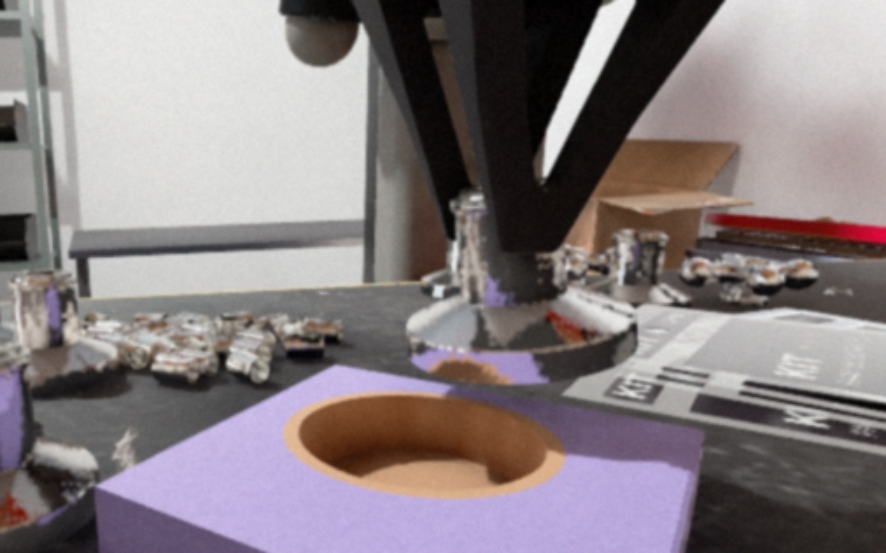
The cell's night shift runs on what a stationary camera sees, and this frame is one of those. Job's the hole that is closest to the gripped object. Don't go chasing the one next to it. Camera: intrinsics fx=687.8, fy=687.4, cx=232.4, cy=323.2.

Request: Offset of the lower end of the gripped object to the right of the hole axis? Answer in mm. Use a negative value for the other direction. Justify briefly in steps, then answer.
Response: Lower end at [516, 344], hole at [417, 434]
Gap along the axis ≈ 15.9 mm
Pushed straight in, it lands at [511, 400]
Its miss has a component of 91.9 px to the right
Scale that way ≈ 4.11 px/mm
Offset = 91.9 / 4.11 = 22.4 mm
So: 22.4
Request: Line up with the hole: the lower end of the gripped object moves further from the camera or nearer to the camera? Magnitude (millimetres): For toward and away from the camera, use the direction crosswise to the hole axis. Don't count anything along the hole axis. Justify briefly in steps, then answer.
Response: Lower end at [516, 344], hole at [417, 434]
Gap along the axis ≈ 15.9 mm
Pushed straight in, it lands at [511, 400]
Its miss has a component of 42.8 px further from the camera
Scale that way ≈ 1.35 px/mm
Offset = 42.8 / 1.35 = 31.7 mm
So: nearer, 31.7 mm
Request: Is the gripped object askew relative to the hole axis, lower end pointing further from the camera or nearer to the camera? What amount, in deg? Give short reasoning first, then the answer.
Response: If it were straight, the gripped object would be seen about 76° from end-on
It's seen about 71° from end-on
Its upper end leans 76 - 71 = 5° nearer to the camera, so its lower end points further from the camera
So: further, 5°
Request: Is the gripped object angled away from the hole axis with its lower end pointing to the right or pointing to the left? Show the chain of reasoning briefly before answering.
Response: Lower end at [516, 344]
20 mm back along its center line: [511, 272]
If it were straight, that would be at [521, 270]
The difference has a component of 10.7 px to the left
At about 4.13 px/mm, that's 10.7 / 4.13 = 2.6 mm
Its upper end leans asin(2.6 / 20) = 7° that way, so its lower end points to the right
So: right
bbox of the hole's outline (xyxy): [298, 395, 547, 489]
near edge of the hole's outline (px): [404, 486]
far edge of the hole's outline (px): [426, 396]
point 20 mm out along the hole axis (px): [420, 355]
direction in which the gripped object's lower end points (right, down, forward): [0.17, 0.95, 0.26]
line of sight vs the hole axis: 68°
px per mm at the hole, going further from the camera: 1.6
